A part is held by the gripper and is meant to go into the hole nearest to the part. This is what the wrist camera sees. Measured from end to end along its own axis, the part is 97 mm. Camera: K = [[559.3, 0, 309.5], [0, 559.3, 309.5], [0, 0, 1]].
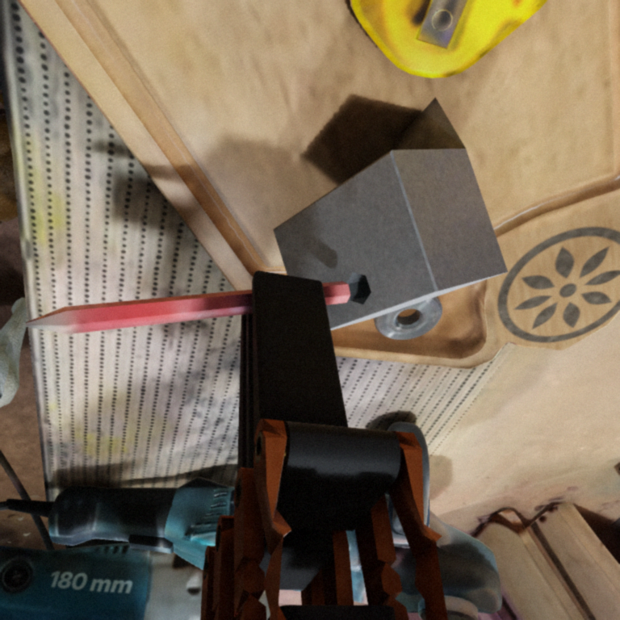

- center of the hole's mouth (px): [358, 288]
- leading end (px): [344, 291]
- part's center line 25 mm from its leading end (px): [278, 298]
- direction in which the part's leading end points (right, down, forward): [0.88, -0.10, 0.47]
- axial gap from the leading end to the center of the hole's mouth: 10.9 mm
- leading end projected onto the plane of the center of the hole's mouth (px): [366, 286]
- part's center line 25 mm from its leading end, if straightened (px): [286, 305]
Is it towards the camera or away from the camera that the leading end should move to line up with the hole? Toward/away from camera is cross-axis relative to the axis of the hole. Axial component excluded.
away
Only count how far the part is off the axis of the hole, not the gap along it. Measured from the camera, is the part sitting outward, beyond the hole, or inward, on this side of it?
Inward
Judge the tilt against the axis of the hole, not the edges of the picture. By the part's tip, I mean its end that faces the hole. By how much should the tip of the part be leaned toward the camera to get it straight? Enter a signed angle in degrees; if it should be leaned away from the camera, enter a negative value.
-10°
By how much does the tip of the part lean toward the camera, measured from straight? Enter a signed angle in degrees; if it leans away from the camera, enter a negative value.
10°
